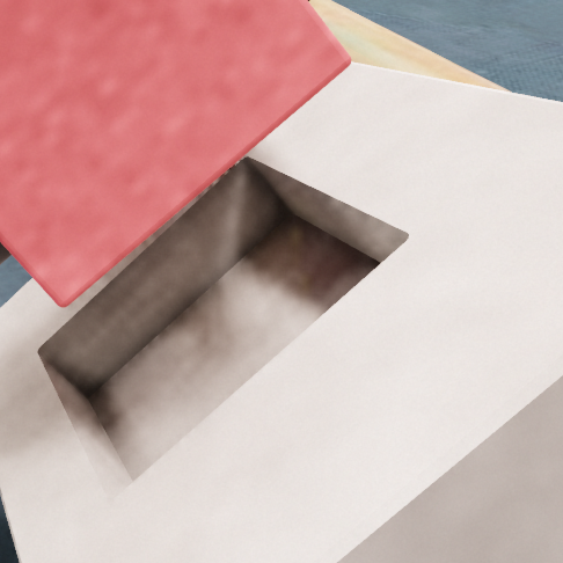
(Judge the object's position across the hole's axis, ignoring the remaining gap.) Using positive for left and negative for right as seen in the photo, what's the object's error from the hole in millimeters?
-9 mm
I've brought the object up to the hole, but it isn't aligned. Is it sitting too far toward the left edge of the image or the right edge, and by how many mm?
The right edge, 9 mm
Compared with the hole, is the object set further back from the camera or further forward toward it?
Further back
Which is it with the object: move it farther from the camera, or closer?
Move it closer to the camera, 6 mm.
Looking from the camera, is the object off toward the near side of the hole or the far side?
Far side
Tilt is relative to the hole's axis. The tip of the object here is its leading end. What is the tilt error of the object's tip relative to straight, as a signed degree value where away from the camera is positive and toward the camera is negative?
-13°
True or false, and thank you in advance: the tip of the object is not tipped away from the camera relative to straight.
True
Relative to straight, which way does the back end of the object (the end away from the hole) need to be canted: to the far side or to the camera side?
Camera side
